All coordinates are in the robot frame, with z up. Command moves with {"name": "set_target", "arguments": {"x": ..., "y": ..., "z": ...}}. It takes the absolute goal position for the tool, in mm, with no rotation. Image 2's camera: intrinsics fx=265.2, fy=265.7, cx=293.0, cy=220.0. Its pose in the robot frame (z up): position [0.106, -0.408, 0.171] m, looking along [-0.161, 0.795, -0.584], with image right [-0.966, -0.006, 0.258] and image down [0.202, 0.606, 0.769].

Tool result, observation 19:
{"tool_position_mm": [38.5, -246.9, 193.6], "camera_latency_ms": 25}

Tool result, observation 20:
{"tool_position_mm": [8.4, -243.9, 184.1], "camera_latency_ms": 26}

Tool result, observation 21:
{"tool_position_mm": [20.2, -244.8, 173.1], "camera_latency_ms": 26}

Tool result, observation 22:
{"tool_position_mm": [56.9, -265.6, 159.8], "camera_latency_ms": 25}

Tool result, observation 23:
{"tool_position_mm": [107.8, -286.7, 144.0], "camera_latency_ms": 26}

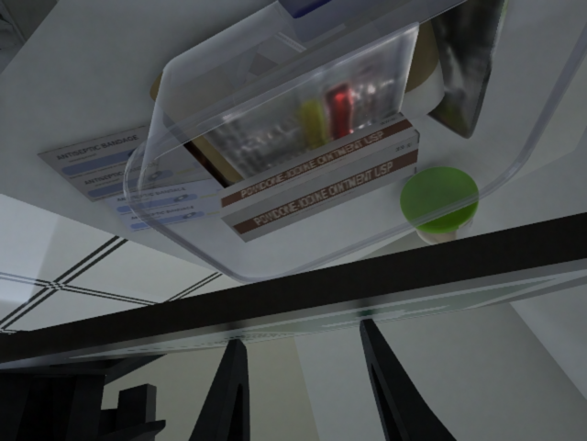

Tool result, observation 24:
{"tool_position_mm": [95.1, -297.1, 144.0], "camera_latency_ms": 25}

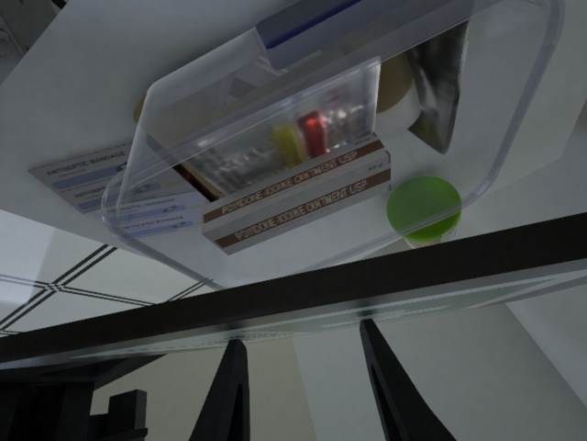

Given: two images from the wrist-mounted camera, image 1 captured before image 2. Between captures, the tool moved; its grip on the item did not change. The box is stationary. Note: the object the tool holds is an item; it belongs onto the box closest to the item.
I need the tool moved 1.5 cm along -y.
{"name": "set_target", "arguments": {"x": 95.1, "y": -312.1, "z": 144.0}}

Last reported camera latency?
25 ms

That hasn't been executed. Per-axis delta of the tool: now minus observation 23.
[-12.7, -10.4, 0.0]

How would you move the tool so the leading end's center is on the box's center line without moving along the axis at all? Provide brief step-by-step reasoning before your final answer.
Now at [95.1, -297.1, 144.0]
Move by [-27.6, -9.1, 0.0]
x: 95.1 - 27.6 = 67.5
y: -297.1 - 9.1 = -306.2
z: 144.0 + 0.0 = 144.0
=> {"name": "set_target", "arguments": {"x": 67.5, "y": -306.2, "z": 144.0}}
